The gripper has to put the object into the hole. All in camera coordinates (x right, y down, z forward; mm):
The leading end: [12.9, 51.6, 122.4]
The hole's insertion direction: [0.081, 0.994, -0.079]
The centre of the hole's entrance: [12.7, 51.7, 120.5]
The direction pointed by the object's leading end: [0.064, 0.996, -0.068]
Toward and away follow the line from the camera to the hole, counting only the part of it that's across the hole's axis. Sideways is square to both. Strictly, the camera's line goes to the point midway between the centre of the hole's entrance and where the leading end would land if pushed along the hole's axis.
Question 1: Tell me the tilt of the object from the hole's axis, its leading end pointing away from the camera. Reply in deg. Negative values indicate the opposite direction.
+0.5

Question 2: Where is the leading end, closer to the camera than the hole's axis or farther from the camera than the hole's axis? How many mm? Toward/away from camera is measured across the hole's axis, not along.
Farther, 1.9 mm

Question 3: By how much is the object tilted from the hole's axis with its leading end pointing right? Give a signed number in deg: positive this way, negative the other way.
-1.0
